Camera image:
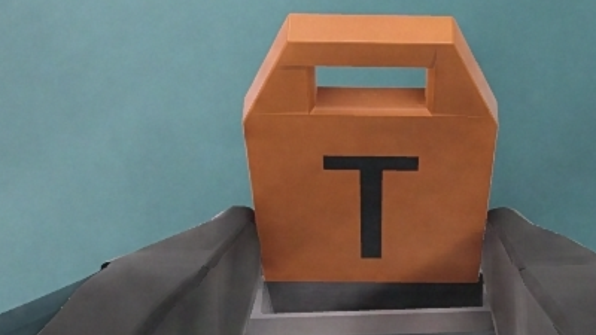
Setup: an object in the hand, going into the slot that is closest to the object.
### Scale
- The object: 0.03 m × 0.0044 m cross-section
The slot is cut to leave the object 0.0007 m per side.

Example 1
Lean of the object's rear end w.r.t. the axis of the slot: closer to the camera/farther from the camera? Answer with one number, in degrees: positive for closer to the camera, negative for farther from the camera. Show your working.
If it were straight, the object would be seen about 34° from end-on
It's seen about 33° from end-on
Its rear end leans 34 - 33 = 1° closer to the camera, so its leading end points farther from the camera
Answer: 1
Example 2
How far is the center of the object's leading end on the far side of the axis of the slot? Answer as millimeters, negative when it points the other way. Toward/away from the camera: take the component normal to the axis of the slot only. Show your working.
Leading end at (371, 269), slot at (372, 293)
Gap along the axis ≈ 2.3 mm
Pushed straight in, it lands at (372, 279)
Its miss has a component of 13.9 px farther from the camera
Scale that way ≈ 5.87 px/mm
Offset = 13.9 / 5.87 = 2.4 mm
Answer: 2.4
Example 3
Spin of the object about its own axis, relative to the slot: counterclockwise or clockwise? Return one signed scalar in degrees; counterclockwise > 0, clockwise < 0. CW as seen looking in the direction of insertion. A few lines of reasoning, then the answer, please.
Across its leading end, its midline runs from (264, 269) to (477, 270)
Matched to the slot, that would run from (264, 269) to (477, 270)
So it's rolled about 0°
Answer: 0
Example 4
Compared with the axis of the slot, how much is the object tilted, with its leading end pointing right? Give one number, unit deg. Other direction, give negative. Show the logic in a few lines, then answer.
Leading end at (371, 269)
30 mm back along its center line: (371, 133)
If it were straight, that would be at (354, 130)
The difference has a component of 16.3 px right
At about 8.28 px/mm, that's 16.3 / 8.28 = 2.0 mm
Its rear end leans asin(2.0 / 30) = 4° that way, so its leading end points left
Answer: -4
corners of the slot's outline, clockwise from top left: (263, 279), (482, 272), (484, 306), (260, 314)
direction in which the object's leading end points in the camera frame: [-0.04, 0.59, 0.81]
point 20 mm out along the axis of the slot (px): (362, 207)
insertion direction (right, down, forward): [0.03, 0.60, 0.80]
